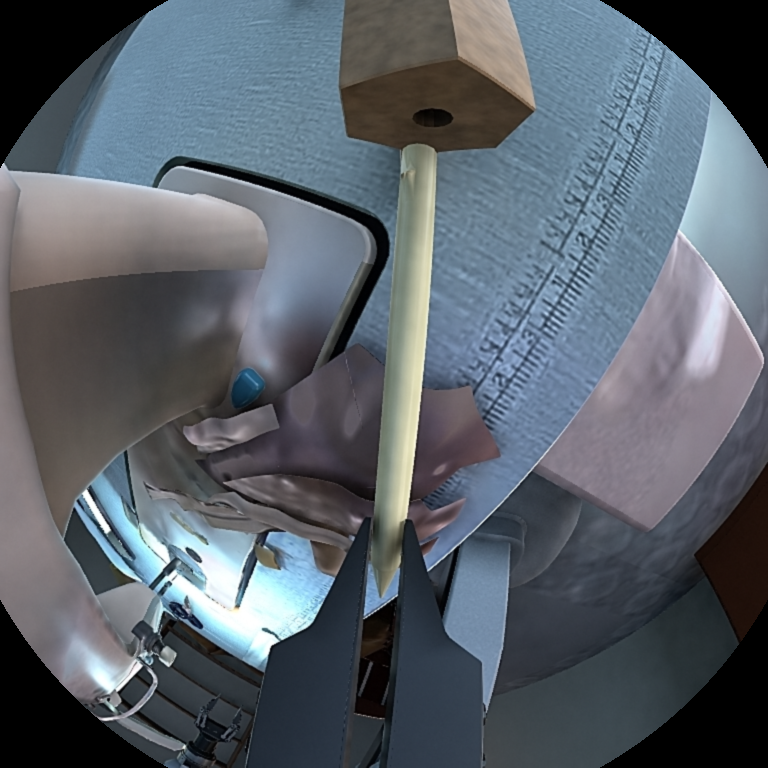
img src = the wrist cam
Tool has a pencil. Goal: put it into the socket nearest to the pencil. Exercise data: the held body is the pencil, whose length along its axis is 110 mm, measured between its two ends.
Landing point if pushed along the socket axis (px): (418, 122)
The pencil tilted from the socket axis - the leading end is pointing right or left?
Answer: Right
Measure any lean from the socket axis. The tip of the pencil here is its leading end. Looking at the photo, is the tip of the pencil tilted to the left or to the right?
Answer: To the right.
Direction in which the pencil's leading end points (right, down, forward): [0.08, -0.99, -0.15]
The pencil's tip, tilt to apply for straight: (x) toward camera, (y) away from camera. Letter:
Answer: x
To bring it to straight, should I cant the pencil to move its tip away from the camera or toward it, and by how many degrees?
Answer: Tip toward the camera, 10°
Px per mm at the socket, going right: 4.6
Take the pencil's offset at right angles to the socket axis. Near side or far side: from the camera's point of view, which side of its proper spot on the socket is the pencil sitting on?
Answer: Far side
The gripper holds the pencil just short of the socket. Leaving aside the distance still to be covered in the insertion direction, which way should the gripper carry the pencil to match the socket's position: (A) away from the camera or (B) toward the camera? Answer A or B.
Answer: B
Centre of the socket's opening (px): (432, 118)
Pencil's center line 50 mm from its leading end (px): (403, 380)
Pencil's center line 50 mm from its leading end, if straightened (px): (419, 372)
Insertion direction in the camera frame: [-0.01, -0.95, -0.32]
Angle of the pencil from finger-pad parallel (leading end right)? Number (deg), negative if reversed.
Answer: 0
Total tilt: 11°
